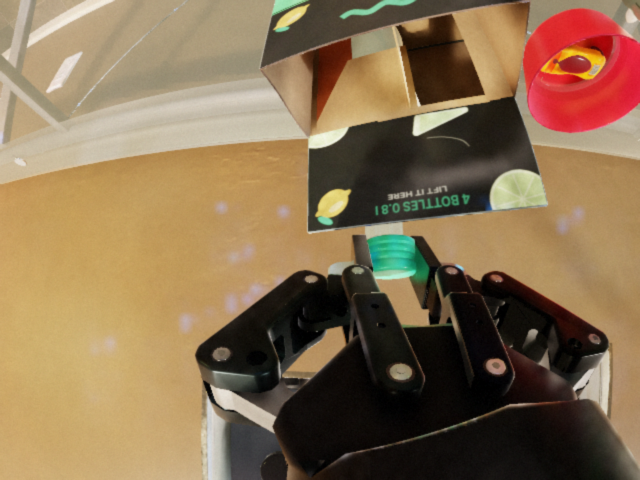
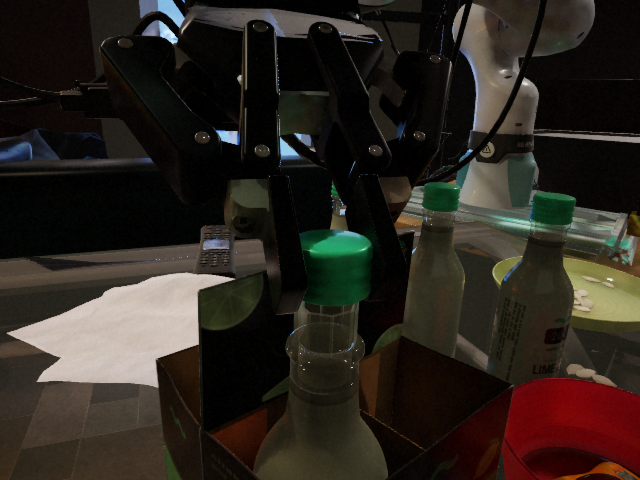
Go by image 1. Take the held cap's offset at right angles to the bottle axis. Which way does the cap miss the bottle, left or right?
right
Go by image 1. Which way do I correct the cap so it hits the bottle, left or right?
left
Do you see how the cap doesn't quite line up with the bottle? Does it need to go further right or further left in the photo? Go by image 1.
It needs to go further left.
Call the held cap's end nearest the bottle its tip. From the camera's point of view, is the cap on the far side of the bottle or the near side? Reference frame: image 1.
The near side
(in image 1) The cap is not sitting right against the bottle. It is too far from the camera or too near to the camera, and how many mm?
Too near to the camera, by 3.0 mm.
